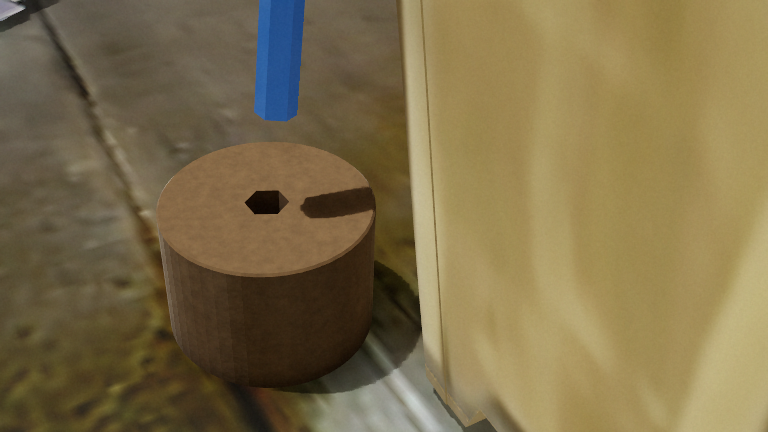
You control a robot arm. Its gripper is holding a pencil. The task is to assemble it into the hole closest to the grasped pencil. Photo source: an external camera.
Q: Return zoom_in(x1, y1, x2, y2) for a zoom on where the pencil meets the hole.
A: zoom_in(90, 0, 440, 350)
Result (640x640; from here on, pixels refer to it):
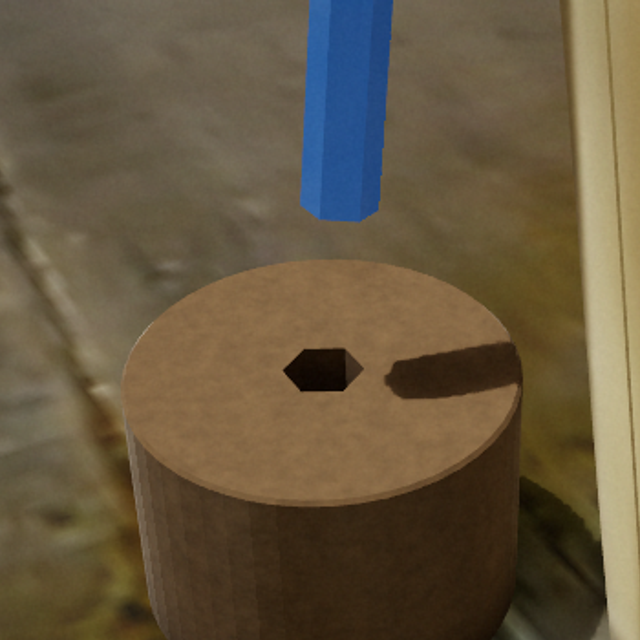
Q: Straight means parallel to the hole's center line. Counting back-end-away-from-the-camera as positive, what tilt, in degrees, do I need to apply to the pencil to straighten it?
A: -10 degrees
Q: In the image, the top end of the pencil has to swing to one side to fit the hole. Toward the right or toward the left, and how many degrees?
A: Toward the left, 5°
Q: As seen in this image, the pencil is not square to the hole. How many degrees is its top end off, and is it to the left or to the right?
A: 5 degrees, to the right
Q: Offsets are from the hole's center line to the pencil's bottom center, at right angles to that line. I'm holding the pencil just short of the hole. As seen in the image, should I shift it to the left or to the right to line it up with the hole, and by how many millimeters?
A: To the left, 3 mm
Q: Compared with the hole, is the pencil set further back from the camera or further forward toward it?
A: Further forward
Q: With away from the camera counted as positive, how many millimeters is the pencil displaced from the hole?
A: -1 mm
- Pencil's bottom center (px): (339, 207)
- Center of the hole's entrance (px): (323, 369)
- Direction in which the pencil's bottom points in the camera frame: [-0.10, 0.88, 0.47]
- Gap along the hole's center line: 25 mm
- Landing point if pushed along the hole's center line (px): (346, 373)
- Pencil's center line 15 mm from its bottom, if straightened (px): (335, 97)
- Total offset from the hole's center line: 3 mm
